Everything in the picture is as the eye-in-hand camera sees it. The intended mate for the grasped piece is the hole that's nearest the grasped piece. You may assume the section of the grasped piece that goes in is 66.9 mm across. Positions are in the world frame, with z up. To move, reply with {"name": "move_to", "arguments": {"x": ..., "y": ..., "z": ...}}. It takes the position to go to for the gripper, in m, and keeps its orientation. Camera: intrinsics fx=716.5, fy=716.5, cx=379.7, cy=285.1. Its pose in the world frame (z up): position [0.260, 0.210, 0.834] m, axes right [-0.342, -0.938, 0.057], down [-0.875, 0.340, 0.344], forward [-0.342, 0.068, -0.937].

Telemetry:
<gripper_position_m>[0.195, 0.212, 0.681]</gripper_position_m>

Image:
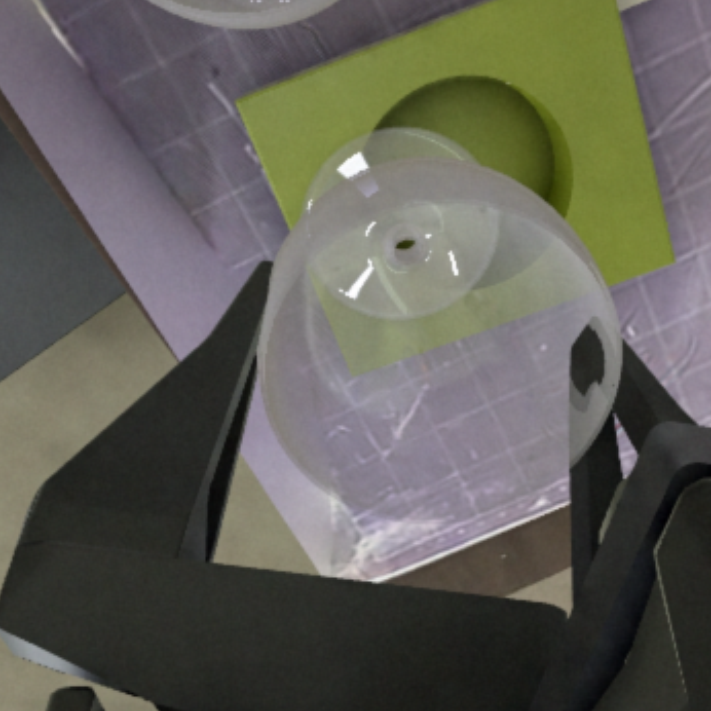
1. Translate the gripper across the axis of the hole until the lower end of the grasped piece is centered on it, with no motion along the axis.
{"name": "move_to", "arguments": {"x": 0.200, "y": 0.187, "z": 0.681}}
